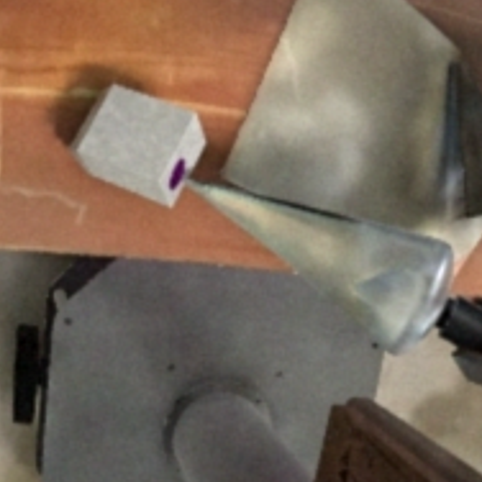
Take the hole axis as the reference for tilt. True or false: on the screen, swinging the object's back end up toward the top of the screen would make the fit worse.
False
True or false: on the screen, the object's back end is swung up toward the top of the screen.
False
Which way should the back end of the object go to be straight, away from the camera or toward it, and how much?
Toward the camera, 5 degrees.
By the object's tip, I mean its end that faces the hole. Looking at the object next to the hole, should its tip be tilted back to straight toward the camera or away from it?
Its tip should be tilted back away from the camera.
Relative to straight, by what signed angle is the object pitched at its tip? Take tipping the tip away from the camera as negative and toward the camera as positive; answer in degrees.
+5°
